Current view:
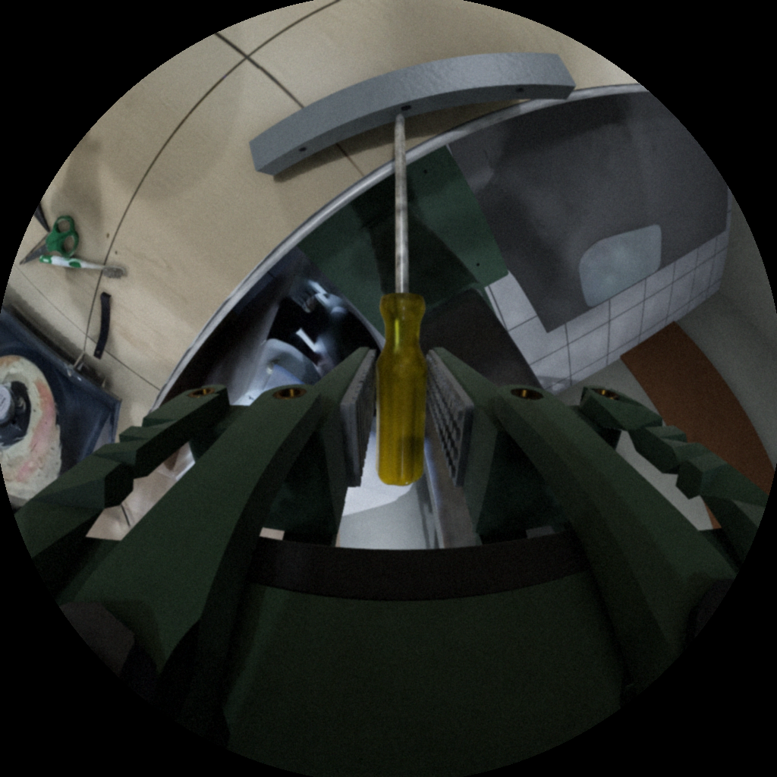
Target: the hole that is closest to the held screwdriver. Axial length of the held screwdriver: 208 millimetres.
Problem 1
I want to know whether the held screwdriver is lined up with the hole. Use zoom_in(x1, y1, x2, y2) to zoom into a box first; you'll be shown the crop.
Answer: zoom_in(330, 60, 430, 160)
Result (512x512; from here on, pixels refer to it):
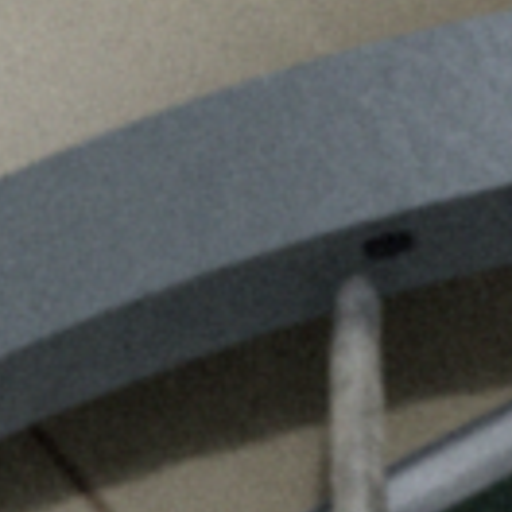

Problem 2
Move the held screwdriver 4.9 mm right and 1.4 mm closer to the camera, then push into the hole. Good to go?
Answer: Not yet. Swing the held screwdriver's tail end 10° right and 22° farther from the camera, pivoting on its leading end. Then make that move, and slide it straight in.
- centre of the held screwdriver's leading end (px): [358, 276]
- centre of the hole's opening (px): [389, 245]
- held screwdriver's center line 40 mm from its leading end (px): [362, 483]
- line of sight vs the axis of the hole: 57°
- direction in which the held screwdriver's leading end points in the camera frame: [0.01, -1.00, -0.09]
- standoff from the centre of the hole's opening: 2.7 mm
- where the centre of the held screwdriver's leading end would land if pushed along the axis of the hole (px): [352, 261]
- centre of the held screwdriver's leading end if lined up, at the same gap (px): [396, 261]
